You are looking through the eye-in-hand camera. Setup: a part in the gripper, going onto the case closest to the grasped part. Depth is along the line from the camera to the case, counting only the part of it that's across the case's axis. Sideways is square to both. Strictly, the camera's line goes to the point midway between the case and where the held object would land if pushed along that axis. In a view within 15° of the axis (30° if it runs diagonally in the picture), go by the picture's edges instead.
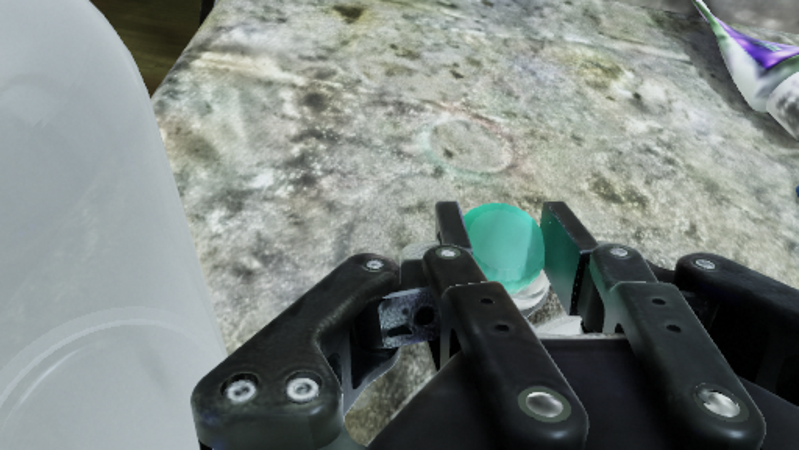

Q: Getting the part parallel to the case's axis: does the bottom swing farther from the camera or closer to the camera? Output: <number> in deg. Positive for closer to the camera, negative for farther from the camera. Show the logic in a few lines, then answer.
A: Bottom at (495, 252)
10 mm back along its center line: (501, 239)
If it were straight, that would be at (503, 234)
The difference has a component of 4.7 px closer to the camera
At about 2.31 px/mm, that's 4.7 / 2.31 = 2.0 mm
Its rear end leans asin(2.0 / 10) = 12° that way, so its bottom points farther from the camera
Answer: 12
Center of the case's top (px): (514, 266)
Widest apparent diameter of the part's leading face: 96 px
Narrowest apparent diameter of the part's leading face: 83 px
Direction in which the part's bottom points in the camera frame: [-0.04, 0.48, 0.88]
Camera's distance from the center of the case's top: 18.8 cm
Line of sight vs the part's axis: 28 deg
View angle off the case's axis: 39 deg
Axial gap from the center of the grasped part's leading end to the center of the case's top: 6.9 mm
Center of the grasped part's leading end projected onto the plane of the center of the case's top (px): (490, 263)
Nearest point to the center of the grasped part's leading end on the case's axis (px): (520, 254)
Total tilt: 12 deg
